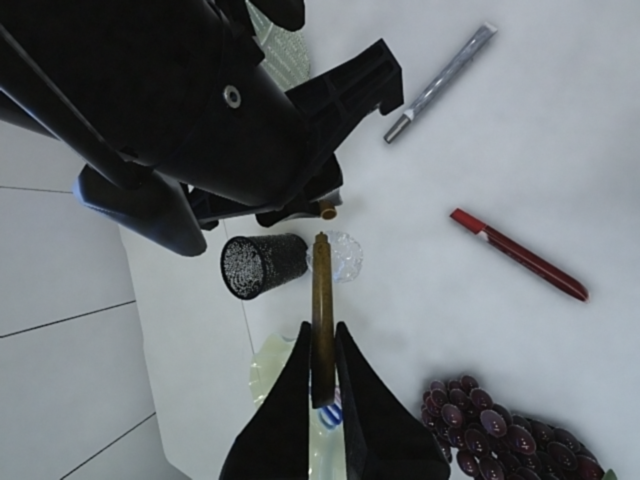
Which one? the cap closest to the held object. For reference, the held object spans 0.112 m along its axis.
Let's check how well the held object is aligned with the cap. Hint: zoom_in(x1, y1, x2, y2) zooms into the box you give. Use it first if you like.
zoom_in(270, 190, 370, 290)
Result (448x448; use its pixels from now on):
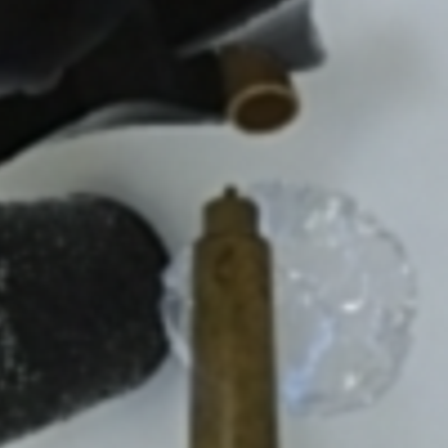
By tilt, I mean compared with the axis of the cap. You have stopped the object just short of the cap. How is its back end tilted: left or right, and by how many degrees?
Left, 8°
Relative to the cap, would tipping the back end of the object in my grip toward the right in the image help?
Yes
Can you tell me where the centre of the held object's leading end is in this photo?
(231, 186)
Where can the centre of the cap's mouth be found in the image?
(264, 111)
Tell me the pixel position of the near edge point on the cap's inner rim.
(261, 91)
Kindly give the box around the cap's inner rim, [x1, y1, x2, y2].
[235, 90, 293, 131]
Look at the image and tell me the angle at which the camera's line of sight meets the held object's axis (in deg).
57°
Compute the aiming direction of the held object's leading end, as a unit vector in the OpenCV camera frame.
[-0.01, -0.86, 0.51]
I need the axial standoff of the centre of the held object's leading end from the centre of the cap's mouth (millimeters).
17 mm
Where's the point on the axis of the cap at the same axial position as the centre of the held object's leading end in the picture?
(279, 180)
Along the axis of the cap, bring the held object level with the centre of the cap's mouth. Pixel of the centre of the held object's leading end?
(218, 117)
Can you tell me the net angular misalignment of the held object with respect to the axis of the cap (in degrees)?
9°
